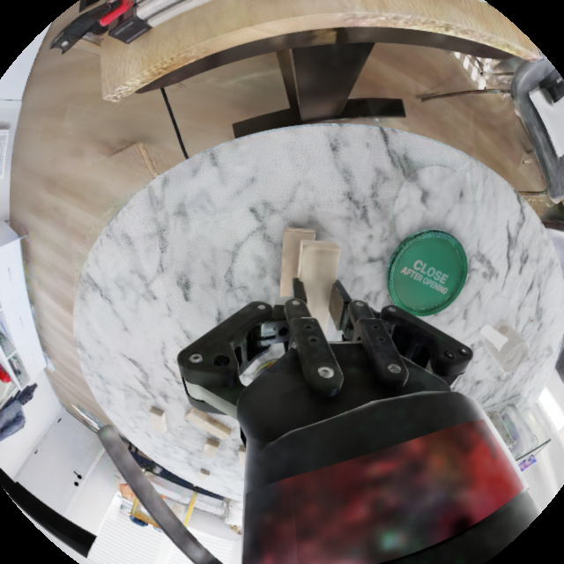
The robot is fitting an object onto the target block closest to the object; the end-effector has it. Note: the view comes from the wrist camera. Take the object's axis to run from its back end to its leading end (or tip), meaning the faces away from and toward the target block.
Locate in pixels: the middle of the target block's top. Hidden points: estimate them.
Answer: (295, 276)
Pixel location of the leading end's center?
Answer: (312, 288)
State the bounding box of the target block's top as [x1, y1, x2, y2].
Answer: [278, 229, 316, 316]
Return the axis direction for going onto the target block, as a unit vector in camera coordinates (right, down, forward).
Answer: [0.11, -0.41, 0.91]
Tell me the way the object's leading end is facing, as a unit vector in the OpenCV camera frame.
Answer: [-0.02, -0.44, 0.90]
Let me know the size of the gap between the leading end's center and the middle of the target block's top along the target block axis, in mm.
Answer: 18.6 mm
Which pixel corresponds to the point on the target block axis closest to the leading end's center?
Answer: (294, 286)
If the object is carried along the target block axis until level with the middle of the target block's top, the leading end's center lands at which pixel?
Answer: (312, 278)
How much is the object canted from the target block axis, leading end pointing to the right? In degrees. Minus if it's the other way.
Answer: -7
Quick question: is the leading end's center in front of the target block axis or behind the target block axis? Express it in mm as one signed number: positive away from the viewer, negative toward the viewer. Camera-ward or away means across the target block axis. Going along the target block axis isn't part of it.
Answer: 1.3
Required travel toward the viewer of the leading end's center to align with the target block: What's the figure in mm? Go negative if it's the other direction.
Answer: 1.3
